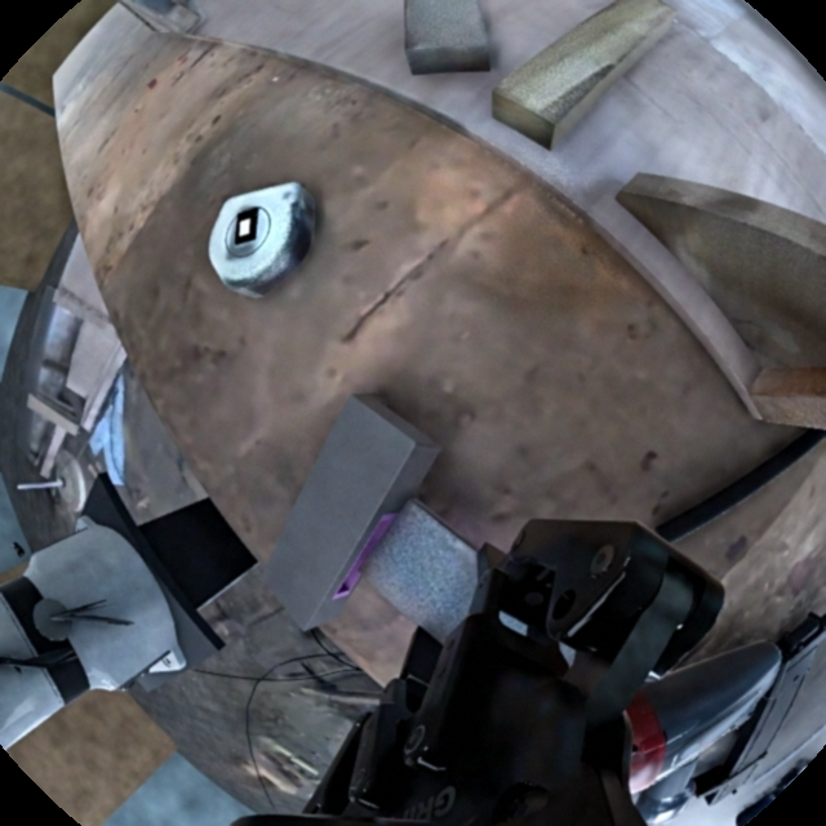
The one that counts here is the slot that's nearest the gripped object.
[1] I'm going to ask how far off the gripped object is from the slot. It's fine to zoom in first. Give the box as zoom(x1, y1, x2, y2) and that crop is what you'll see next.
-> zoom(270, 420, 480, 630)
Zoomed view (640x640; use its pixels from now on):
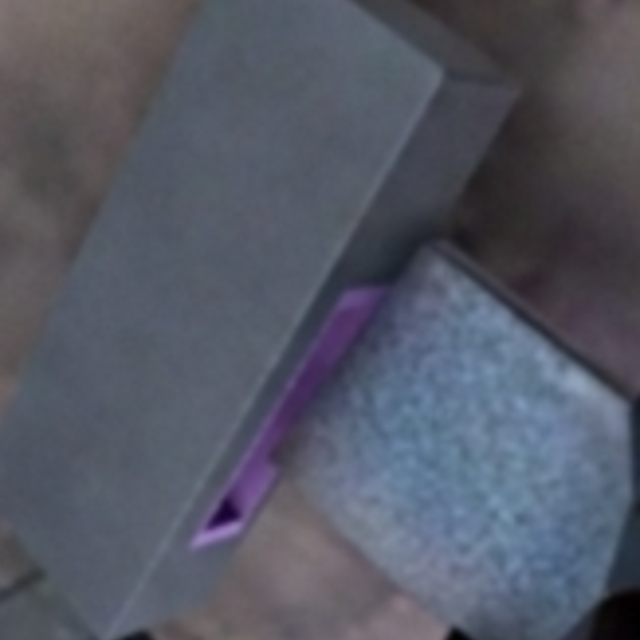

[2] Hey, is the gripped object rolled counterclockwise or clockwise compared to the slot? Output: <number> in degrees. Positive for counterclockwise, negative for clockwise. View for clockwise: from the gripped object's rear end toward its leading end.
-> -5

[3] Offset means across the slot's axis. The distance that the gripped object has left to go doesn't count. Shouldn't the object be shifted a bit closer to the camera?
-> No

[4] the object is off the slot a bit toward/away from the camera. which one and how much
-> toward, 2.9 mm

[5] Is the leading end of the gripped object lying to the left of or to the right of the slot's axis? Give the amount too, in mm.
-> 15.9 mm right

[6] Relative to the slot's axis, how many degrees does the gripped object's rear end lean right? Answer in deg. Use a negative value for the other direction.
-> 0

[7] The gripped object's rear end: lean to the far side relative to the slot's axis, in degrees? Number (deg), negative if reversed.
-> 1

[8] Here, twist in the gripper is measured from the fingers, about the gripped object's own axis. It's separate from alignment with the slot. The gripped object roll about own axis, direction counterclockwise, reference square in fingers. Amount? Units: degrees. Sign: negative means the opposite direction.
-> 0
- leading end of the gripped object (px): [351, 351]
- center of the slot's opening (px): [286, 424]
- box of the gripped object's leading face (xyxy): [264, 234, 441, 459]
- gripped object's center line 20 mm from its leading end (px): [441, 432]
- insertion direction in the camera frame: [-0.71, -0.49, 0.51]
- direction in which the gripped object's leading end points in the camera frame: [-0.72, -0.49, 0.49]

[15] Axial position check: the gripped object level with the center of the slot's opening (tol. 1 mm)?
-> yes
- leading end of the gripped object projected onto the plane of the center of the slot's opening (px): [350, 350]
